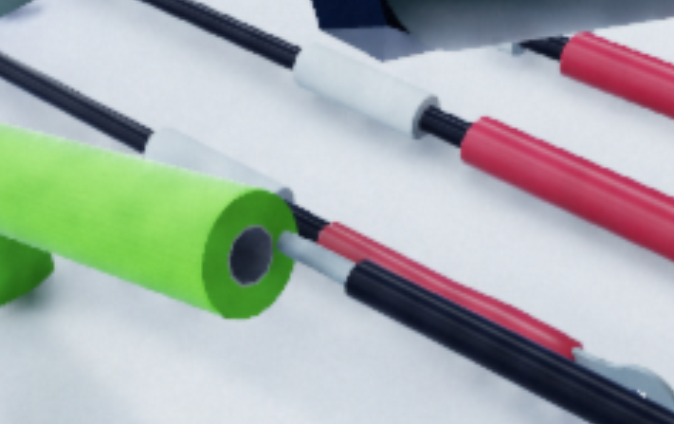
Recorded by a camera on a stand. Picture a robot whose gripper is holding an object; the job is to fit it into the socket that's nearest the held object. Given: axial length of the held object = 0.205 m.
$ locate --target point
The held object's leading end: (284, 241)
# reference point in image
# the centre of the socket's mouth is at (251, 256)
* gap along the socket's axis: 0.5 mm
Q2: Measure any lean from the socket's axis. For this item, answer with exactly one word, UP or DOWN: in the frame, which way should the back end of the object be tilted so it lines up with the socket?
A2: UP
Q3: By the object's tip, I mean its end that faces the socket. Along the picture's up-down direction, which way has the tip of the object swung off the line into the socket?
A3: Upward
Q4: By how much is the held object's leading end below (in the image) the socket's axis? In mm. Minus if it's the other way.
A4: -2.4
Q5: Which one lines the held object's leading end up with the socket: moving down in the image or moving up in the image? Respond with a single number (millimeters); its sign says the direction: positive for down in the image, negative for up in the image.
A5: 2.4
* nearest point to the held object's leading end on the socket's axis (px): (254, 257)
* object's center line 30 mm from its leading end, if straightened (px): (536, 314)
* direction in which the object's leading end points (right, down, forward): [-0.67, -0.45, 0.59]
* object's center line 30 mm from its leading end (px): (532, 367)
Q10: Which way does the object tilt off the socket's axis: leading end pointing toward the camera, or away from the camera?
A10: toward
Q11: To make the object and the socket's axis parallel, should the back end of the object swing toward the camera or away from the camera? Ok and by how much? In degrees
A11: toward, 6.0°
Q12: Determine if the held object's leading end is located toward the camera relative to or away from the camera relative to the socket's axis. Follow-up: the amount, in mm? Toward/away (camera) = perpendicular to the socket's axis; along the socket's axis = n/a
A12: away, 3.5 mm
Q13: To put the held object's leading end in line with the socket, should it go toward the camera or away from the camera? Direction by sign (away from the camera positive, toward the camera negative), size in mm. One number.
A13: -3.5
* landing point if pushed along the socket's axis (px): (280, 240)
